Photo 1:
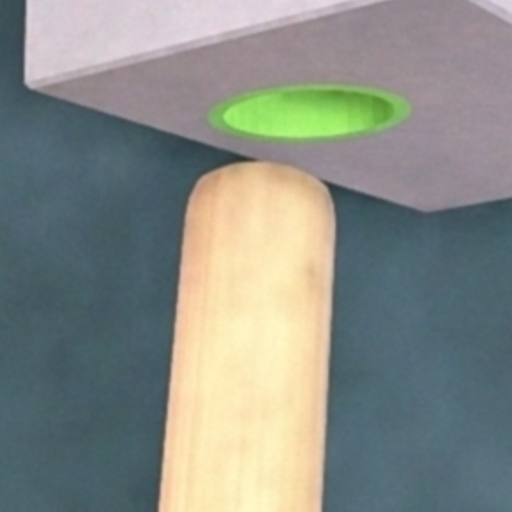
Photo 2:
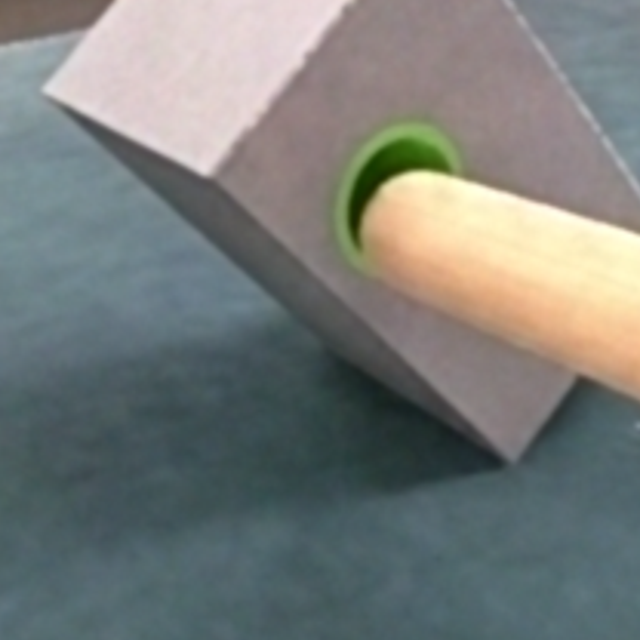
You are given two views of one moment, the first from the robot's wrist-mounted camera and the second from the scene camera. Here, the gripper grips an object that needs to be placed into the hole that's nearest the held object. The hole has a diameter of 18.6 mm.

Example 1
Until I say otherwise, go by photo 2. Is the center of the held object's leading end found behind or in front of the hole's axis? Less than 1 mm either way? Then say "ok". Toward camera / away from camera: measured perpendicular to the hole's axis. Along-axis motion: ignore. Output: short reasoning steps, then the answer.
Photo 2: leading end at (402, 226), hole at (402, 202)
Photo 1: leading end at (264, 177), hole at (310, 114)
Let g be the gap along the axis, d the offset away from photo 2's camera, and s the offset downward in photo 2
s ≈ 2.8 mm
In photo 2 it looks 1.3 mm out along the axis: 0.67 g + 0.74 d - 0.01 s = 1.3
In photo 1 it looks 6.4 mm out along the axis: 0.96 g + 0.17 d + 0.2 s = 6.4
Solving: g = 6.9 mm, d = -4.4 mm
=> in front
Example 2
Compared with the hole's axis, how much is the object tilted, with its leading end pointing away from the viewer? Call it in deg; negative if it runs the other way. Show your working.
Leading end at (402, 226)
30 mm back along its center line: (539, 275)
If it were straight, that would be at (563, 303)
The difference has a component of 29.8 px toward the viewer
At about 5.77 px/mm, that's 29.8 / 5.77 = 5.2 mm
Its back end leans asin(5.2 / 30) = 10° that way, so its leading end points away from the viewer
=> 10
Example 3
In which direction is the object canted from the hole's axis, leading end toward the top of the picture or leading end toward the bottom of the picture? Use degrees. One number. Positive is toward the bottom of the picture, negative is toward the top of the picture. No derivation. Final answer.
3
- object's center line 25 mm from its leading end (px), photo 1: (245, 417)
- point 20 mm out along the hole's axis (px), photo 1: (317, 303)
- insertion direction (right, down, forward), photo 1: [-0.06, -0.93, 0.36]
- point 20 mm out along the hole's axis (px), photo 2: (499, 246)
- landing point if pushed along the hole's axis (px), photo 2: (371, 211)
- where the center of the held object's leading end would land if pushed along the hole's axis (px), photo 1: (262, 115)
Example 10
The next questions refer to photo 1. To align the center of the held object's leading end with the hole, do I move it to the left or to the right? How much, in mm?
right, 5.1 mm
